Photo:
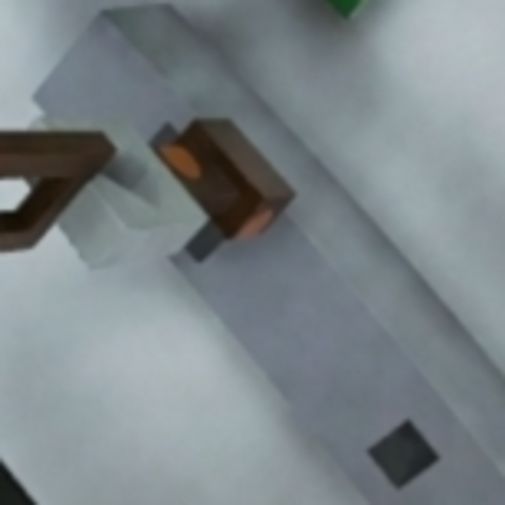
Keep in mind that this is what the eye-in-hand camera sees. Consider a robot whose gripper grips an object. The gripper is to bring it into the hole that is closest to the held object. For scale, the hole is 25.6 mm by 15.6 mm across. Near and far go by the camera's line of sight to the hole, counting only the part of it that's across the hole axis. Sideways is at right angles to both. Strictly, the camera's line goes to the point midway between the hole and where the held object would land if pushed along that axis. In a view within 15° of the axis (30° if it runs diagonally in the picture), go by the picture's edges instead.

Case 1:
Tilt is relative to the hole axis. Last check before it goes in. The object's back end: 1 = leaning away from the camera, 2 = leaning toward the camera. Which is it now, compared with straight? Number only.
1
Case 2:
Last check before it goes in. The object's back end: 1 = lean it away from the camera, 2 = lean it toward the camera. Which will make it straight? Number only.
2
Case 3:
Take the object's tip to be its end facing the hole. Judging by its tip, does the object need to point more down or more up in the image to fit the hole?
up
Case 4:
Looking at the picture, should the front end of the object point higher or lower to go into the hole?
higher
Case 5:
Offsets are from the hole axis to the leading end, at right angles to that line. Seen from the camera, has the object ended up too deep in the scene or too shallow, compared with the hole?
Too shallow
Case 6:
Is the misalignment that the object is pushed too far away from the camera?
No
